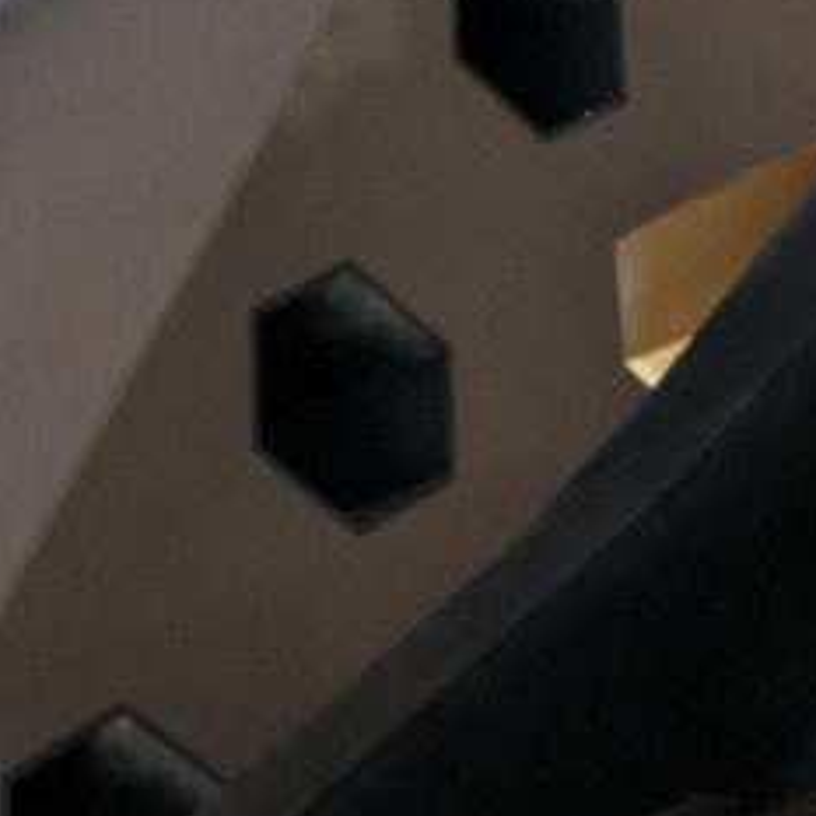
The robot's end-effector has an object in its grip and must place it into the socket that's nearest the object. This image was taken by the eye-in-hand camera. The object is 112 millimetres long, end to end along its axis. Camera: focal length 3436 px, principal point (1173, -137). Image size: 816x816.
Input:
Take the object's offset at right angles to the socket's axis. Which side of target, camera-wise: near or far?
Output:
Far.
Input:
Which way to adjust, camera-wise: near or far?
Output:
Near.
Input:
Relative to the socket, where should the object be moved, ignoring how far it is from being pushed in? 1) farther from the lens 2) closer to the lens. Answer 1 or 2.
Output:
2
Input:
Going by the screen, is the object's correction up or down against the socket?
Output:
The correction is up on the screen.
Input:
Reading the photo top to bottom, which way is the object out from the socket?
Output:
Toward the bottom
